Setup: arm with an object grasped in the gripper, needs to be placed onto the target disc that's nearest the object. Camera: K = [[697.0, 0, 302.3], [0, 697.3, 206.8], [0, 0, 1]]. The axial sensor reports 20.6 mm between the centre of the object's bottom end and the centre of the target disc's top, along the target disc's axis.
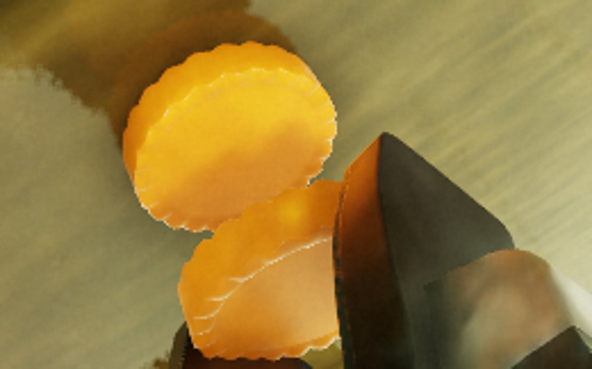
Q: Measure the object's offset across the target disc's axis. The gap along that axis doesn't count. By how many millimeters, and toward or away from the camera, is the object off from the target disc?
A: 1.5 mm toward the camera.
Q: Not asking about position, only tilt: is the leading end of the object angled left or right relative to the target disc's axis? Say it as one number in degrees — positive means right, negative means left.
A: +4.8
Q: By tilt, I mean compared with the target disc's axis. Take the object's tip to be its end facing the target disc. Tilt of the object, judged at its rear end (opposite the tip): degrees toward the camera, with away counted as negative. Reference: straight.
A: -3.7°
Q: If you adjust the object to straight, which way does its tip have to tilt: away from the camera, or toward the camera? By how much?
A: Away from the camera, 3.7 degrees
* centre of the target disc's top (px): [241, 159]
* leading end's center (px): [298, 256]
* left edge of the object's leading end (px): [185, 307]
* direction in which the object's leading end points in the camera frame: [-0.35, -0.77, 0.53]
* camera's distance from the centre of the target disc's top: 10.4 cm
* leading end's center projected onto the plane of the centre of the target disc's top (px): [240, 151]
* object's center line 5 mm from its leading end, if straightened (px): [314, 286]
